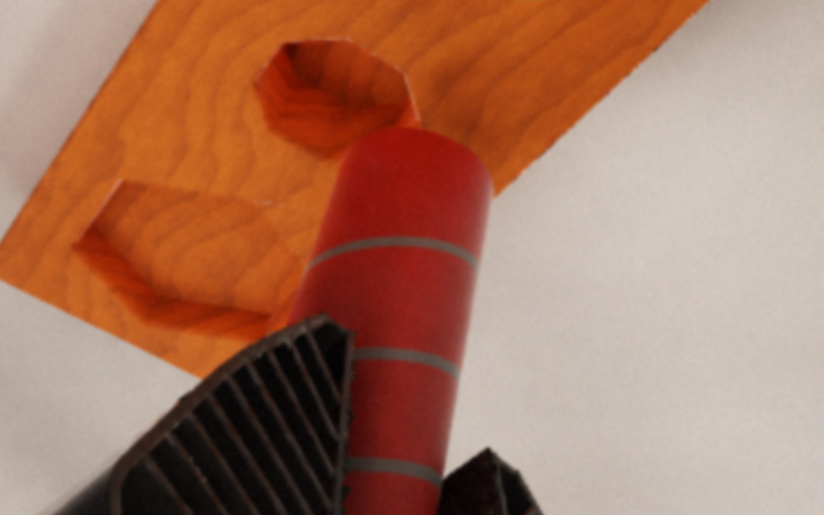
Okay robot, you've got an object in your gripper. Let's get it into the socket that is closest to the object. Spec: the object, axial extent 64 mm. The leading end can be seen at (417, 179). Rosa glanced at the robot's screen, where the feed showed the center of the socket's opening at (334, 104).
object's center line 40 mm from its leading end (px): (355, 418)
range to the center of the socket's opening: 18.9 cm
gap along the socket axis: 0.014 m
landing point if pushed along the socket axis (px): (433, 115)

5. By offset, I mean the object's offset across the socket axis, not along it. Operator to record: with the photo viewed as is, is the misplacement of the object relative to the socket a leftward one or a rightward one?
Rightward
